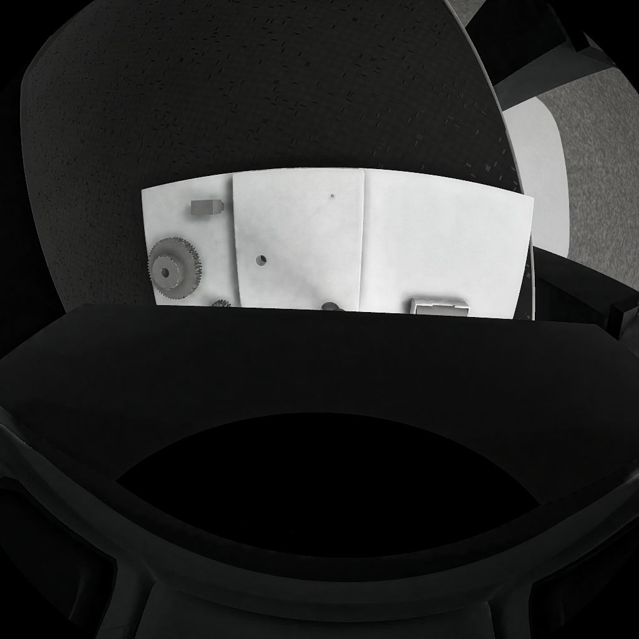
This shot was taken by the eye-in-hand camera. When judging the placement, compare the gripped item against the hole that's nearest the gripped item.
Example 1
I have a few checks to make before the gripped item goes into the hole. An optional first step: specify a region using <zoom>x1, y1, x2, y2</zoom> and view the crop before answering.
<zoom>280, 280, 380, 380</zoom>
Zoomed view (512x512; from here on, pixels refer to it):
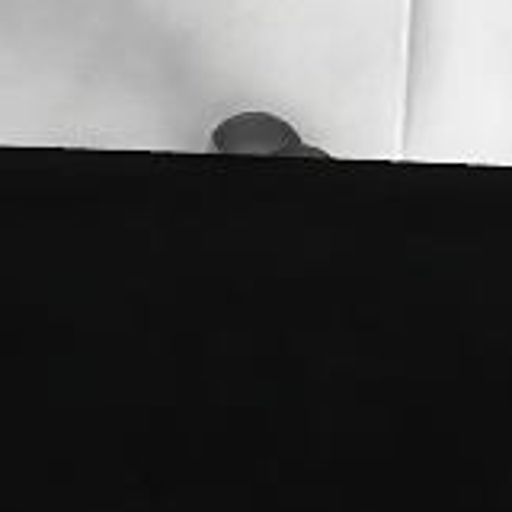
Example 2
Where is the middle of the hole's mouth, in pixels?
[254, 159]
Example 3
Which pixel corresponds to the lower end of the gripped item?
[299, 191]
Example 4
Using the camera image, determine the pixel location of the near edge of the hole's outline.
[259, 112]
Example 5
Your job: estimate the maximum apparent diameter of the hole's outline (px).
100
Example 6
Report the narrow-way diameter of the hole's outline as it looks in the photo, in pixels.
92
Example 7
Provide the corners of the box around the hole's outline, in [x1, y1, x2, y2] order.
[205, 112, 305, 205]
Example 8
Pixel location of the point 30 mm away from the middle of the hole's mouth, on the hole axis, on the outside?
[242, 237]
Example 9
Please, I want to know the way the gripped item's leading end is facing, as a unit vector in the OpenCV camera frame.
[0.08, -0.28, 0.96]
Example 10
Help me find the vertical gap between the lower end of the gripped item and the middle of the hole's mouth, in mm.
6
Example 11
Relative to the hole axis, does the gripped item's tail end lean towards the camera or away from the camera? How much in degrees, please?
8 deg towards
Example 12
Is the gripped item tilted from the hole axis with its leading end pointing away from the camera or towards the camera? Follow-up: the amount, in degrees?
8 deg away
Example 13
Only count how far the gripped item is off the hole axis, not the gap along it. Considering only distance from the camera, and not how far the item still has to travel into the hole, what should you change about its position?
Move it closer to the camera
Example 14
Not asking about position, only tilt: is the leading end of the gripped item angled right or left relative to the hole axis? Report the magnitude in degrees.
0 deg
